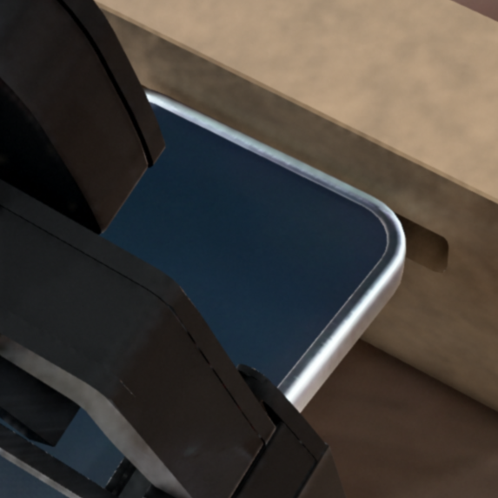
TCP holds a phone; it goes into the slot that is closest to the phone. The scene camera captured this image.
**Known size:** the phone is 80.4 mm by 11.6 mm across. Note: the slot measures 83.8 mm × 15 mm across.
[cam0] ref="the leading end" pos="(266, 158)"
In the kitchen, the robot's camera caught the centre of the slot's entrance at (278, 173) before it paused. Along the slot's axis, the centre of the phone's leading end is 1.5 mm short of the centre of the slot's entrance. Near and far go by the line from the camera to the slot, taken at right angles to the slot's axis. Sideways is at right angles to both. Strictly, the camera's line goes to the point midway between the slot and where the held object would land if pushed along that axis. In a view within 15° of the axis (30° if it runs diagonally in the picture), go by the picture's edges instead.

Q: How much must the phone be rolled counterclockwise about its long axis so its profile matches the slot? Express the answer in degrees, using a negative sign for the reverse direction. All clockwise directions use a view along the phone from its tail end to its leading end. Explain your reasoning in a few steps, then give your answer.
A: Across its leading end, its midline runs from (142, 97) to (396, 222)
Matched to the slot, that would run from (142, 95) to (396, 224)
So it's rolled about 1° counterclockwise
So: -1
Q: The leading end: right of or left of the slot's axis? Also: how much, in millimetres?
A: Left, 3.9 mm
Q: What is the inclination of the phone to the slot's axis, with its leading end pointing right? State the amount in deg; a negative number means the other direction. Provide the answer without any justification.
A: 4
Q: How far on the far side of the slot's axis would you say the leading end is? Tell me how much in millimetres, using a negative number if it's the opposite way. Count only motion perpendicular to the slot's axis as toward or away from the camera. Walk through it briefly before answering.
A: Leading end at (266, 158), slot at (278, 173)
Gap along the axis ≈ 1.5 mm
Pushed straight in, it lands at (270, 153)
Its miss has a component of 10.4 px towards the camera
Scale that way ≈ 2.16 px/mm
Offset = 10.4 / 2.16 = 4.8 mm
So: -4.8
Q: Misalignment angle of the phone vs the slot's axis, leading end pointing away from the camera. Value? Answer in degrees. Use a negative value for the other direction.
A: 9
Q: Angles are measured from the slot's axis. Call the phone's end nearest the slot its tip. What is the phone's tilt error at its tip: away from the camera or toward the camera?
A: The tip is off by 9° away from the camera.
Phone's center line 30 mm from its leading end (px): (185, 247)
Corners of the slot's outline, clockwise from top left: (115, 71), (449, 239), (446, 277), (124, 112)
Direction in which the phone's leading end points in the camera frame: [0.53, -0.65, 0.54]
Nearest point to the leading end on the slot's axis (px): (274, 178)
